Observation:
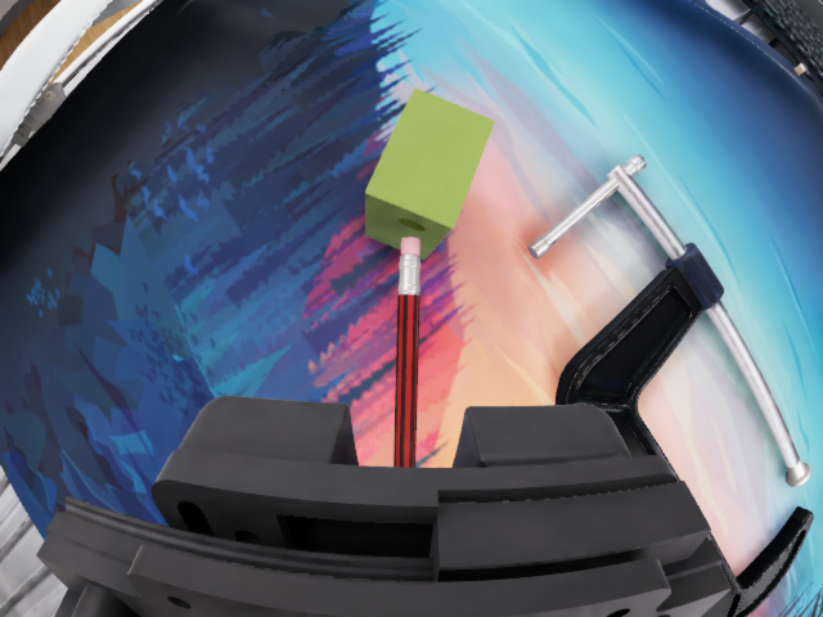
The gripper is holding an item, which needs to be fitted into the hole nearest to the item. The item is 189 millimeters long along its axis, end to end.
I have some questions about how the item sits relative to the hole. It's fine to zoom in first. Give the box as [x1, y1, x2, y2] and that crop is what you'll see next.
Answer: [320, 180, 460, 320]
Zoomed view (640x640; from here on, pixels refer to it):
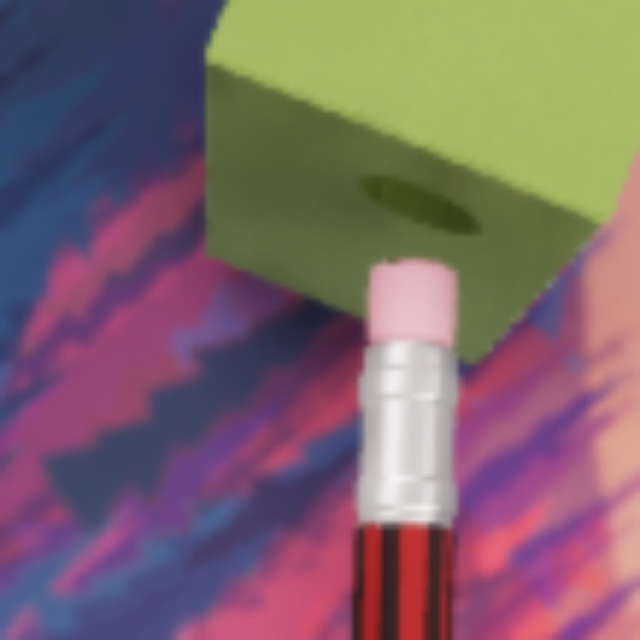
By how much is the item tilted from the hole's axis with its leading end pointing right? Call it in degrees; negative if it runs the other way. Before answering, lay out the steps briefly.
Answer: Leading end at [412, 267]
20 mm back along its center line: [406, 504]
If it were straight, that would be at [323, 487]
The difference has a component of 82.9 px right
At about 12.13 px/mm, that's 82.9 / 12.13 = 6.8 mm
Its back end leans asin(6.8 / 20) = 20° that way, so its leading end points left
So: -20
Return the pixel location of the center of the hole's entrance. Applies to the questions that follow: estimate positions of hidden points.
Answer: [418, 205]
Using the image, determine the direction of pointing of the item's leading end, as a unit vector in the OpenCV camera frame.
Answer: [0.03, -1.00, 0.07]
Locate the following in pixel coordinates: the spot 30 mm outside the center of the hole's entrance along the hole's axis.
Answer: [289, 521]
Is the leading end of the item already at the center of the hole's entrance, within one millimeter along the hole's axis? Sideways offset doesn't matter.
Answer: No
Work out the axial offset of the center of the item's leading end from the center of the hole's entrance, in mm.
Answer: 6.9 mm
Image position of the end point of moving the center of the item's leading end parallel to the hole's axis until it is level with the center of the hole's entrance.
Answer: [442, 195]
